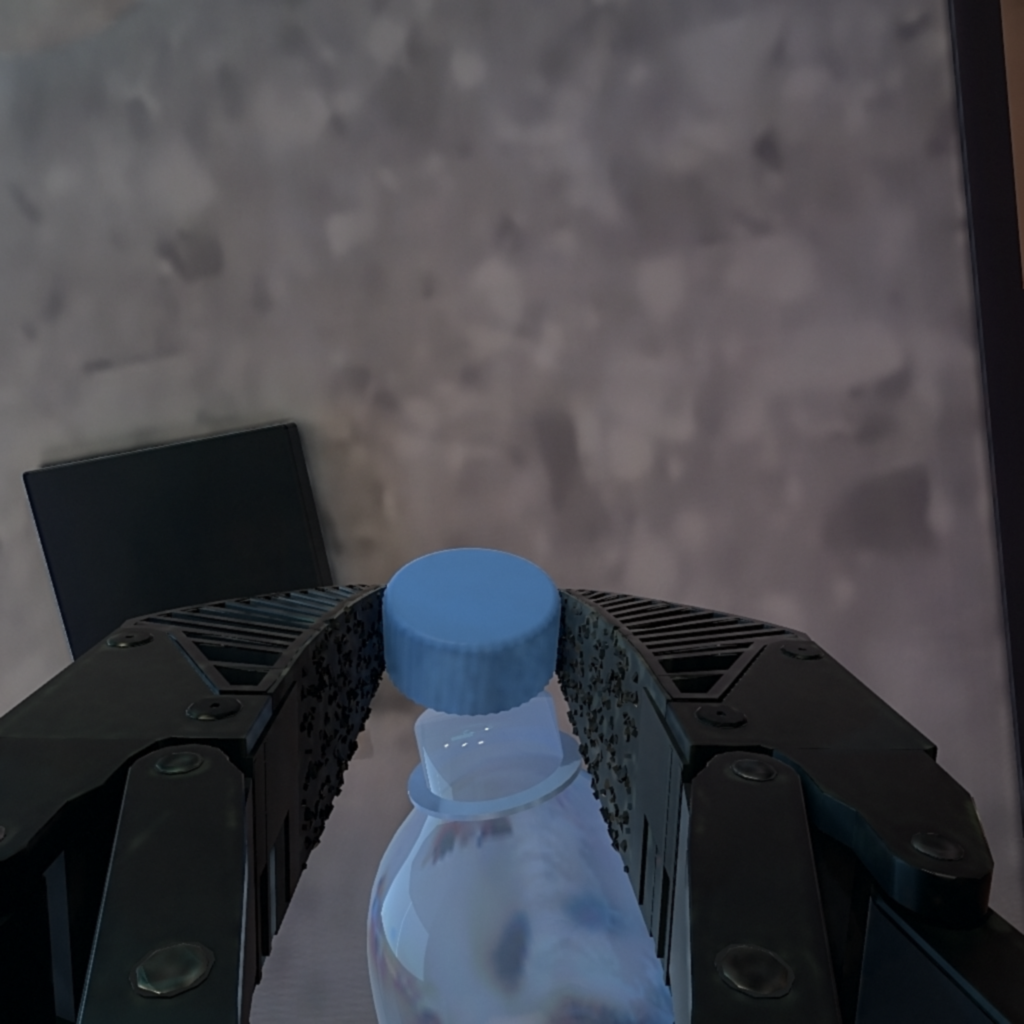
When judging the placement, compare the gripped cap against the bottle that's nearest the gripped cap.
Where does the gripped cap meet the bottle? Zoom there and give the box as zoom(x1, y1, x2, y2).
zoom(330, 530, 610, 810)
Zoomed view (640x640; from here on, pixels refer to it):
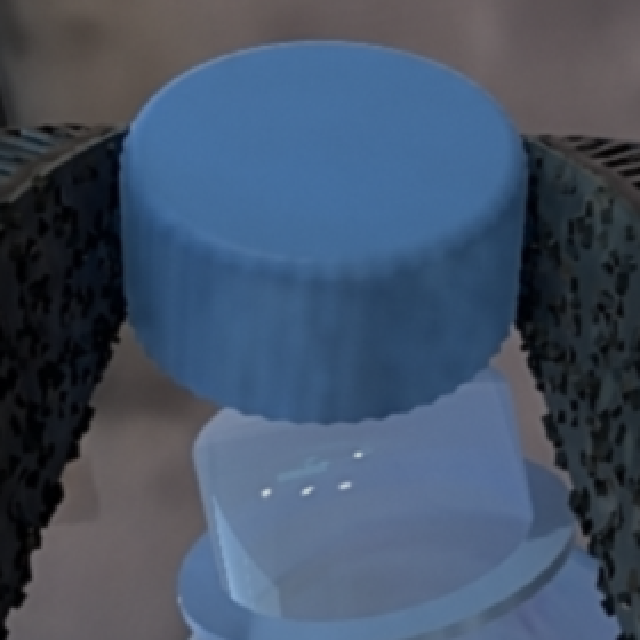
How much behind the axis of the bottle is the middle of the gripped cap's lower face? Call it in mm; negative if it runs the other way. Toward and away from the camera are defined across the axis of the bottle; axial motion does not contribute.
0.5
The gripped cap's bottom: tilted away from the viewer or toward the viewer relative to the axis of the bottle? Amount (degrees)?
away, 21 degrees
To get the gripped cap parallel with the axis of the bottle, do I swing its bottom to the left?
no
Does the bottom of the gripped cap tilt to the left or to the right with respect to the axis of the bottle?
left
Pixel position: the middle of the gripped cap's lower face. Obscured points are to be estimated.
(322, 288)
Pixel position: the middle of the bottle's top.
(351, 417)
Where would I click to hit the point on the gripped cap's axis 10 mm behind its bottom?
(324, 183)
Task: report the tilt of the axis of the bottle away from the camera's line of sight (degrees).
67 degrees
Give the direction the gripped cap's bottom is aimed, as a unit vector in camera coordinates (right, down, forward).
[-0.04, 0.87, 0.48]
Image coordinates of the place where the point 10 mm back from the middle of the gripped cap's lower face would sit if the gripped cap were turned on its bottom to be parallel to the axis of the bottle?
(297, 166)
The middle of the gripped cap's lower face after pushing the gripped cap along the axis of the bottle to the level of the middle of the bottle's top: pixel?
(348, 415)
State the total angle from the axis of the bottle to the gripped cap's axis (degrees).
23 degrees
